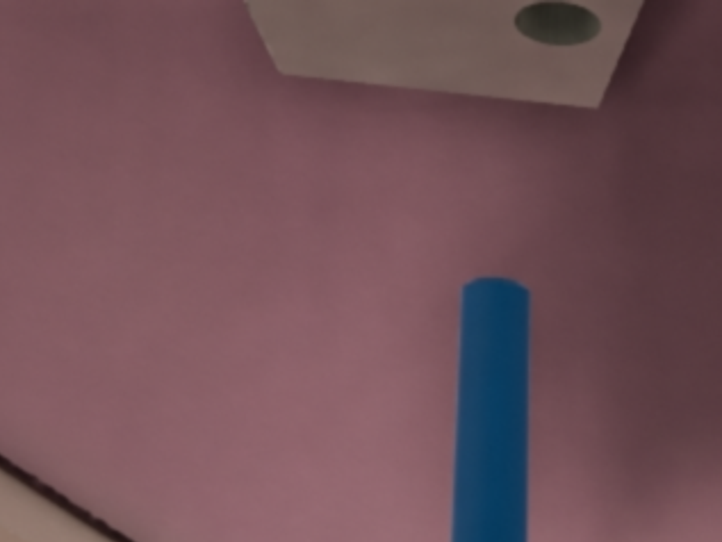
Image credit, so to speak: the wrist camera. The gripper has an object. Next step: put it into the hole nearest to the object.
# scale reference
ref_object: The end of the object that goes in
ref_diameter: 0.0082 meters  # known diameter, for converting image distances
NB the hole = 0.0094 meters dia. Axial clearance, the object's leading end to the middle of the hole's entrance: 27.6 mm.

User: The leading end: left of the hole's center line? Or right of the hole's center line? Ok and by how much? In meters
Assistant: 0.0056 m left
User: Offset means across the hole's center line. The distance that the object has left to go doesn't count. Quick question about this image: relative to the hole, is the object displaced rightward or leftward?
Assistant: It's displaced leftward.
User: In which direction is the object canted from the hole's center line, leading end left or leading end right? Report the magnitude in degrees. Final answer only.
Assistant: 1 deg left
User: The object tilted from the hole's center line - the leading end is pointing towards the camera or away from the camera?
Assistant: away
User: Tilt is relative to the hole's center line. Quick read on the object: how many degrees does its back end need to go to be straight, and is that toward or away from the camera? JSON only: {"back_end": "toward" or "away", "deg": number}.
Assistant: {"back_end": "away", "deg": 3}
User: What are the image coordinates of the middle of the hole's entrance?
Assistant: [557, 24]
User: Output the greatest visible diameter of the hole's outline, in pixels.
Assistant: 87
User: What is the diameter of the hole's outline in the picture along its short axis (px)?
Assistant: 44
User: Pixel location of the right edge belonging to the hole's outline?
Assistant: [601, 28]
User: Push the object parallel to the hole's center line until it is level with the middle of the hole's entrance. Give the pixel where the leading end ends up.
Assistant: [505, 18]
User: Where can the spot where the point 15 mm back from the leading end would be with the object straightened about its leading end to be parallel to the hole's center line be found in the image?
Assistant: [491, 419]
